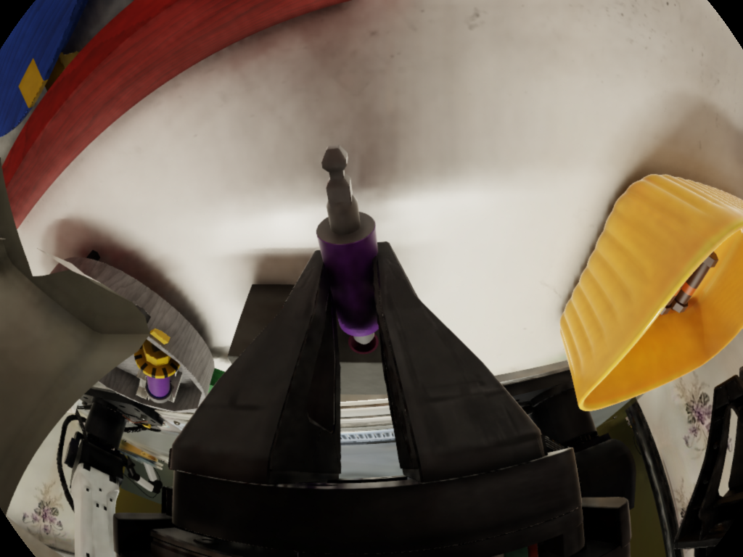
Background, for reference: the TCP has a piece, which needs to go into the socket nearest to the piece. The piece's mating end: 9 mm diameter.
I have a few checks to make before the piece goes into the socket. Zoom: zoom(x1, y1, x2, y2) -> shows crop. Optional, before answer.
zoom(310, 290, 410, 390)
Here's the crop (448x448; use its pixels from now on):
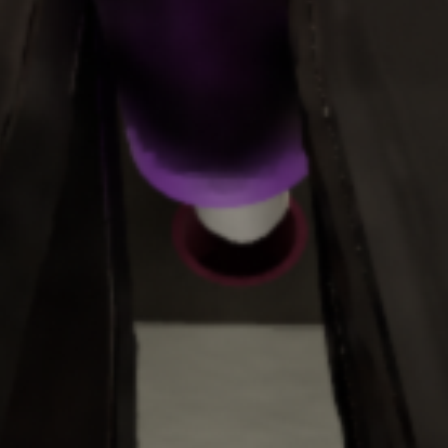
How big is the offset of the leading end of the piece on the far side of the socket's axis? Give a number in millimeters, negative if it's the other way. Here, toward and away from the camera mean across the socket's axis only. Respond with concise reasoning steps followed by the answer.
Leading end at (245, 217), socket at (239, 229)
Gap along the axis ≈ 6.0 mm
Pushed straight in, it lands at (244, 252)
Its miss has a component of 22.0 px nearer to the camera
Scale that way ≈ 8.05 px/mm
Offset = 22.0 / 8.05 = 2.7 mm
Answer: -2.7
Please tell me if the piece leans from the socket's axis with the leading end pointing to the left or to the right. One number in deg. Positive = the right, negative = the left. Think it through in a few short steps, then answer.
Leading end at (245, 217)
20 mm back along its center line: (221, 84)
If it were straight, that would be at (248, 80)
The difference has a component of 26.4 px to the left
At about 11.65 px/mm, that's 26.4 / 11.65 = 2.3 mm
Its tail end leans asin(2.3 / 20) = 7° that way, so its leading end points to the right
Answer: +7
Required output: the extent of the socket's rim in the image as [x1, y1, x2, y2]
[182, 184, 297, 277]
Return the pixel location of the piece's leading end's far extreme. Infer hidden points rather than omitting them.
(245, 186)
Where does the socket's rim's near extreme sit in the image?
(238, 277)
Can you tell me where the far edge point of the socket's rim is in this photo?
(240, 184)
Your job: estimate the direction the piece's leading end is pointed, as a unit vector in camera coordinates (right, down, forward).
[0.08, 0.72, 0.69]
